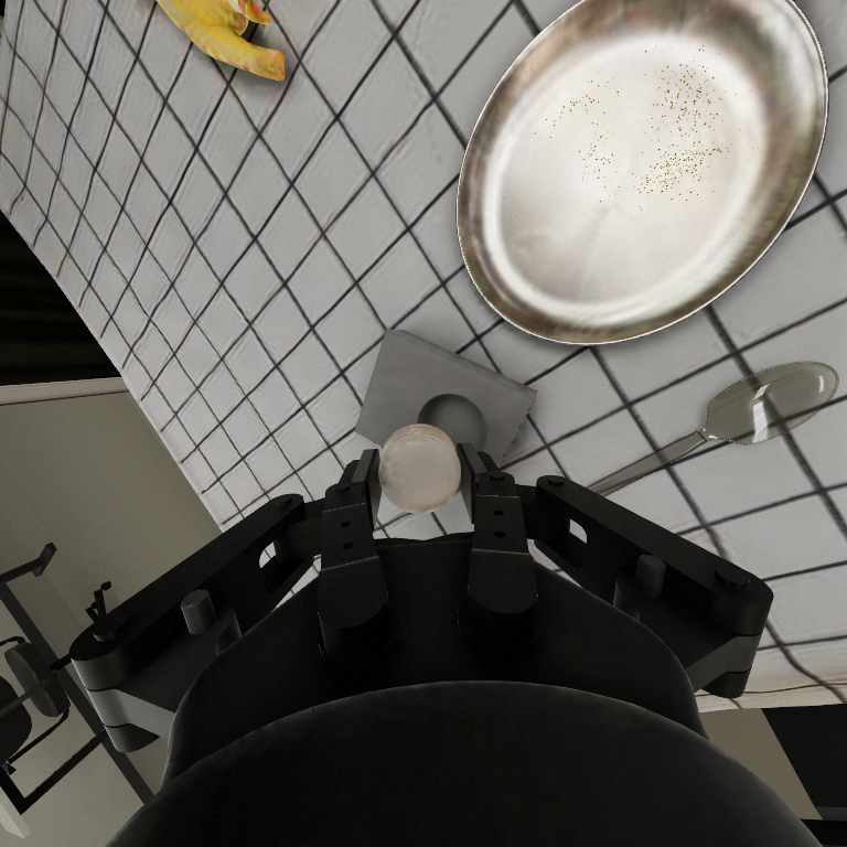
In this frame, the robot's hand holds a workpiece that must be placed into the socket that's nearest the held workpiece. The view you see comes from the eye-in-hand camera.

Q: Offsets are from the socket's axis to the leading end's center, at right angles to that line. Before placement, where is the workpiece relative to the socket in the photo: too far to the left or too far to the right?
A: It's too far to the left.
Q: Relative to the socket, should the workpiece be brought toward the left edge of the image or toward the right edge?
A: It should be brought toward the right edge.
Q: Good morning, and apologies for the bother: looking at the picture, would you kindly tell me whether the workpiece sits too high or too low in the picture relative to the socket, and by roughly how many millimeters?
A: Too low, by 7.6 mm
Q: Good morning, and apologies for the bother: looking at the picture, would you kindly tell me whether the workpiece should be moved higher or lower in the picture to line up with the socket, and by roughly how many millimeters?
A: Higher, by 7.6 mm
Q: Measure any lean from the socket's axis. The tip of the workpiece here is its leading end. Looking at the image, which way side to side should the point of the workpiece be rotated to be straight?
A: Right
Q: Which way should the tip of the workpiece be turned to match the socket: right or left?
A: Right
